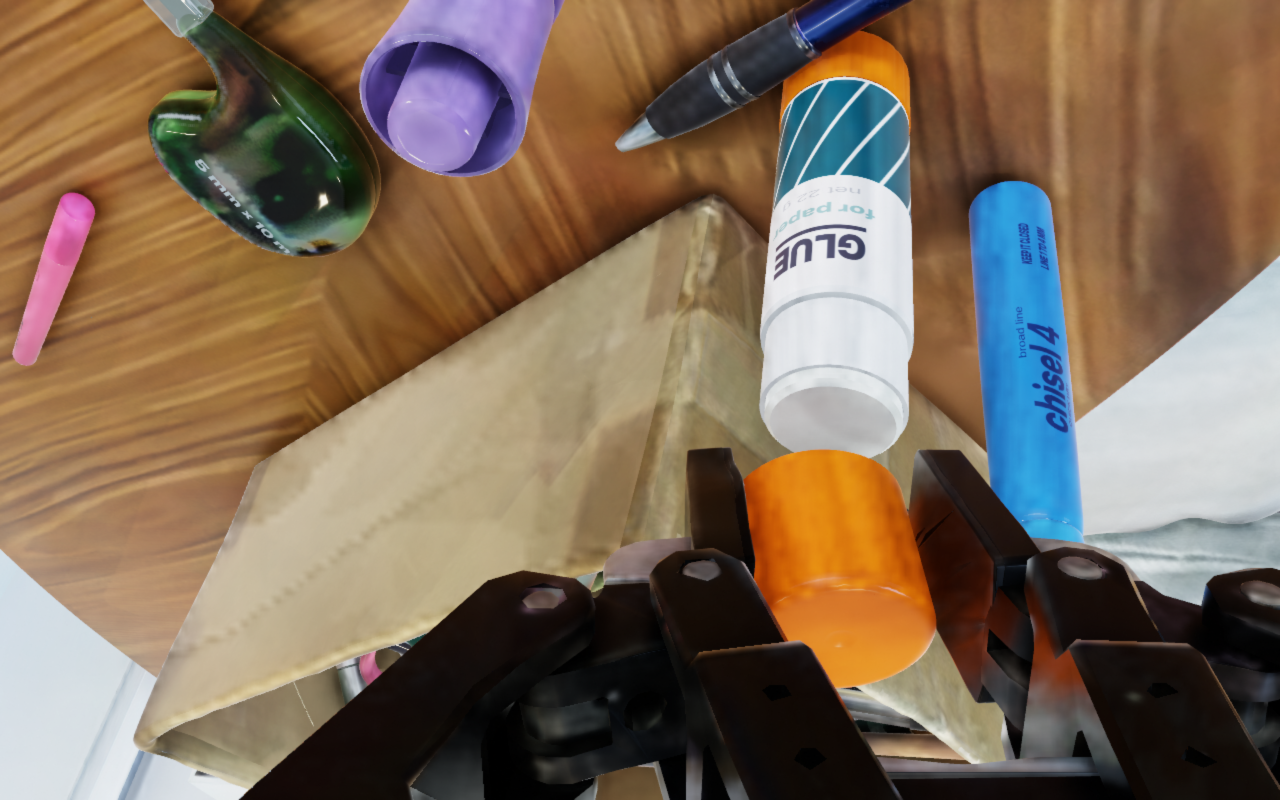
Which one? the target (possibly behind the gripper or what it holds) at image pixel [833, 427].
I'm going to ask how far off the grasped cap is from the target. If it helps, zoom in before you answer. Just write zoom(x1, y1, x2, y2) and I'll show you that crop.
zoom(500, 310, 990, 800)
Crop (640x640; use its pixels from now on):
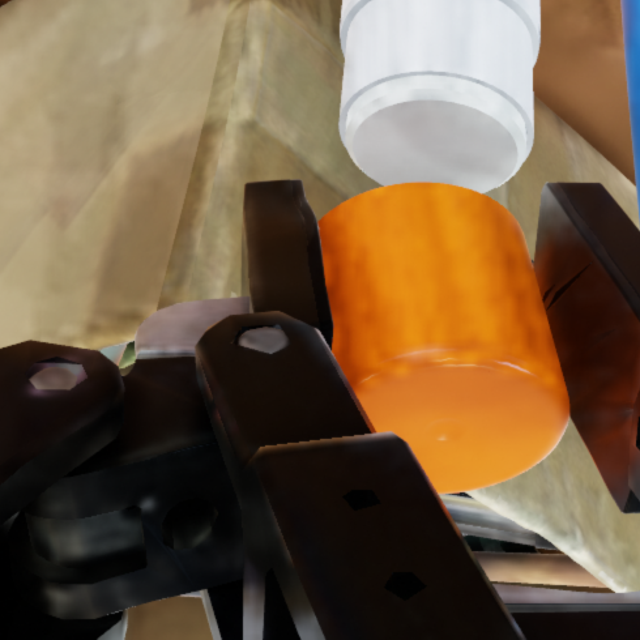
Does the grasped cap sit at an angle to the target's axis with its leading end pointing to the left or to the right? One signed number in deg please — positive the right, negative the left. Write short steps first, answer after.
Leading end at (411, 258)
20 mm back along its center line: (433, 392)
If it were straight, that would be at (402, 405)
The difference has a component of 30.5 px to the right
At about 9.02 px/mm, that's 30.5 / 9.02 = 3.4 mm
Its tail end leans asin(3.4 / 20) = 10° that way, so its leading end points to the left
Final answer: -10
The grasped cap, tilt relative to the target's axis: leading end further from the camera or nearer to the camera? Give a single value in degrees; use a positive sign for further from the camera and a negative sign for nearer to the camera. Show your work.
If it were straight, the grasped cap would be seen about 56° from end-on
It's seen about 49° from end-on
Its tail end leans 56 - 49 = 7° nearer to the camera, so its leading end points further from the camera
Final answer: 7
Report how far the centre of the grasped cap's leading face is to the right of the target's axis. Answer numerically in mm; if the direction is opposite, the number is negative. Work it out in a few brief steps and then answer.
Leading end at (411, 258), target at (435, 152)
Gap along the axis ≈ 15.0 mm
Pushed straight on, it lands at (417, 161)
Its miss has a component of 17.5 px to the left
Scale that way ≈ 7.9 px/mm
Offset = 17.5 / 7.9 = 2.2 mm
Final answer: -2.2
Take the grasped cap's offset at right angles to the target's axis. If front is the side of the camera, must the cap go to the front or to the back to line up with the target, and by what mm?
To the front, 2.1 mm.
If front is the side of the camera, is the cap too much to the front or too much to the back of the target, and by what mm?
Too much to the back, 2.1 mm.
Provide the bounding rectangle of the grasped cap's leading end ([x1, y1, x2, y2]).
[298, 180, 525, 328]
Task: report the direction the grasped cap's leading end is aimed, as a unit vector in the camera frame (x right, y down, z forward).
[0.00, -0.67, 0.74]
